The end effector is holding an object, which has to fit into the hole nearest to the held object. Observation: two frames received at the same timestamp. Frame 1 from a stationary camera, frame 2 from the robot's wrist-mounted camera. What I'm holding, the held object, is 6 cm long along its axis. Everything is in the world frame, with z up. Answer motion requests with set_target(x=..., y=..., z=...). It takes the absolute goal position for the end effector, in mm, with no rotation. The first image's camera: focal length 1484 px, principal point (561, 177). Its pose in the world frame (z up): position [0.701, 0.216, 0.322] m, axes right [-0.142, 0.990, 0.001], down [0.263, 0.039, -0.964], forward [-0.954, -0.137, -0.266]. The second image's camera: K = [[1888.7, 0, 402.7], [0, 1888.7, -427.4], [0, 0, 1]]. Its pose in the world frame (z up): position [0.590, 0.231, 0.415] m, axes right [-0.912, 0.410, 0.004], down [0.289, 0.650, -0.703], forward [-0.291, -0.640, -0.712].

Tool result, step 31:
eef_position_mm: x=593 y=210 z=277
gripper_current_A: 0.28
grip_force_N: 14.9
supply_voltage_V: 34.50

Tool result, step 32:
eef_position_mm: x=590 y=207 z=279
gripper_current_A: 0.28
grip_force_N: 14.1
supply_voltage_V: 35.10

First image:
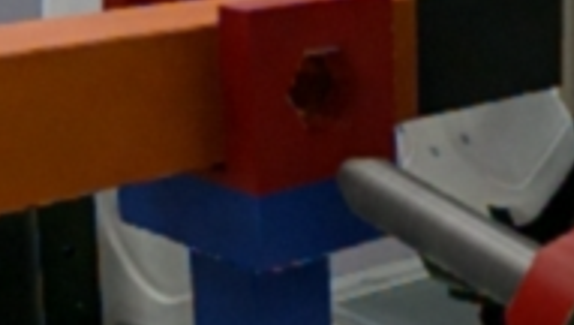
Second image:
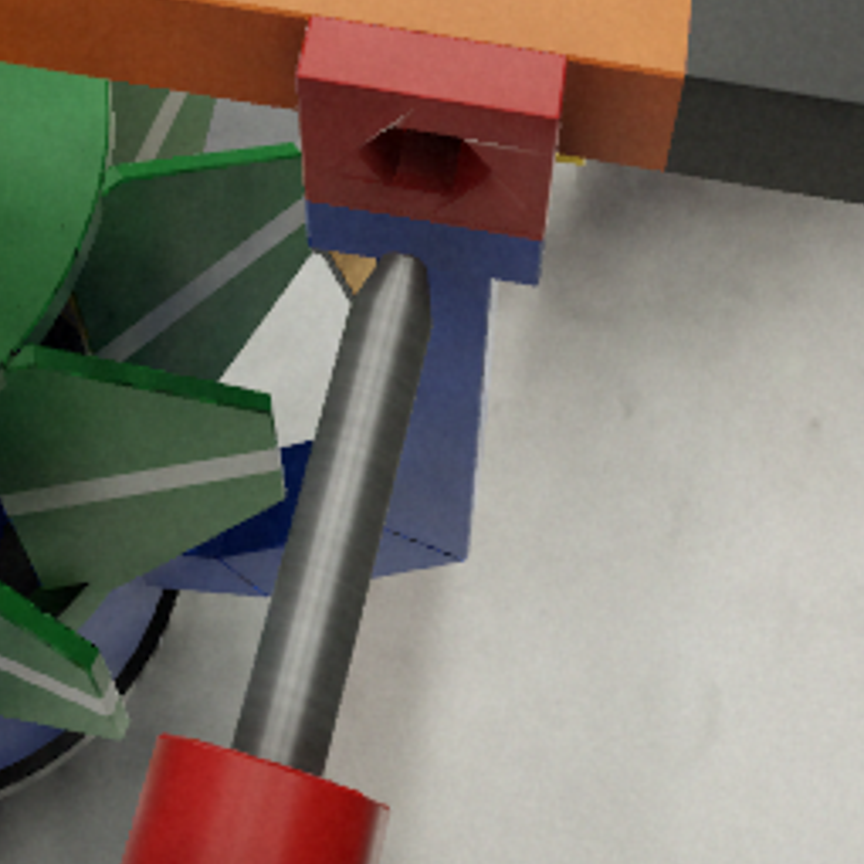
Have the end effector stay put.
set_target(x=590, y=207, z=279)

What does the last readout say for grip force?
14.1 N

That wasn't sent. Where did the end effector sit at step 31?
x=593 y=210 z=277
